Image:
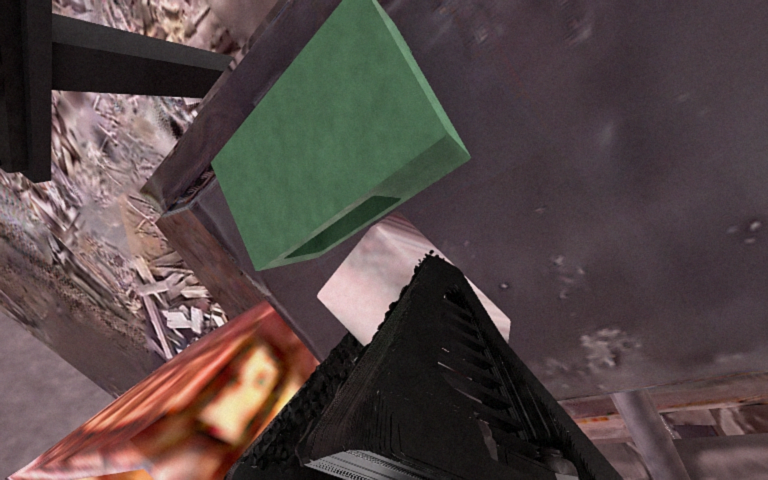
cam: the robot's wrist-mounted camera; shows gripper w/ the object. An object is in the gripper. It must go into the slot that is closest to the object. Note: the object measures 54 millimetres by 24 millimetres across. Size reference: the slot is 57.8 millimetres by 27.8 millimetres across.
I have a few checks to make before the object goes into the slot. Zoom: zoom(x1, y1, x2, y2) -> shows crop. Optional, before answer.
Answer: zoom(250, 130, 470, 350)
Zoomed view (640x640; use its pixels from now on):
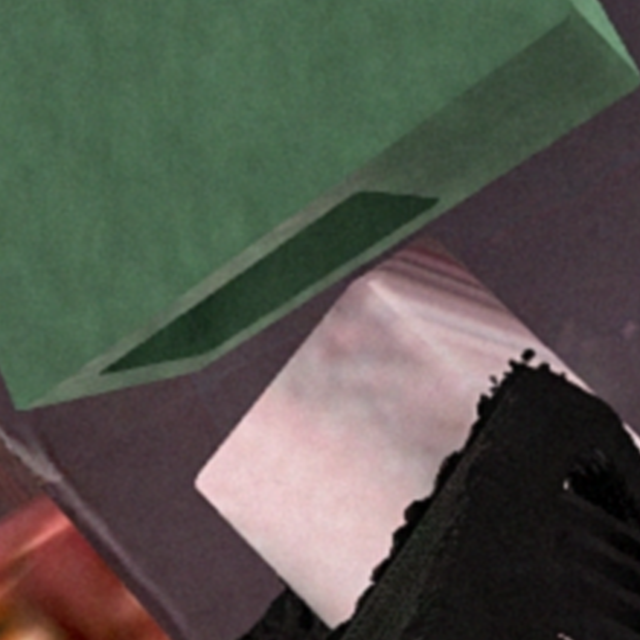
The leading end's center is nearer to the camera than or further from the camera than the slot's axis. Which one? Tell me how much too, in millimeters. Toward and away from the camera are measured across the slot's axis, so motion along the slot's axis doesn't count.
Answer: Nearer, 0.7 mm
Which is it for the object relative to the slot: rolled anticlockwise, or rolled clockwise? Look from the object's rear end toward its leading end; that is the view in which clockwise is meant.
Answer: Anticlockwise
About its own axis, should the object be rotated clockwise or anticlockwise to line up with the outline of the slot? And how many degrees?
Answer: Clockwise, 10.8 degrees
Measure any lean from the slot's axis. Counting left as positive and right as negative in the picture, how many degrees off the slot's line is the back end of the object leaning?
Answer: -18.8°
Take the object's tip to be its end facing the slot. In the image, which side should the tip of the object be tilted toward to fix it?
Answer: Right
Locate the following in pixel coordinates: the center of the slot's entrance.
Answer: [267, 288]
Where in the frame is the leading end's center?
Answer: [302, 362]
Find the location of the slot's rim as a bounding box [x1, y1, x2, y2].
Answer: [93, 189, 444, 376]
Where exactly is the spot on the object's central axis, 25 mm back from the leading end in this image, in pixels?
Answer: [414, 475]
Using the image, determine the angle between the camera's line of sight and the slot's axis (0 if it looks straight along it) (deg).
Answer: 76.1 degrees
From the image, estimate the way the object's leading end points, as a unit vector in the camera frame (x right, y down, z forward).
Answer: [-0.71, -0.70, 0.08]
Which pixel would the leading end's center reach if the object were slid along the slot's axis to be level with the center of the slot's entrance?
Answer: [267, 287]
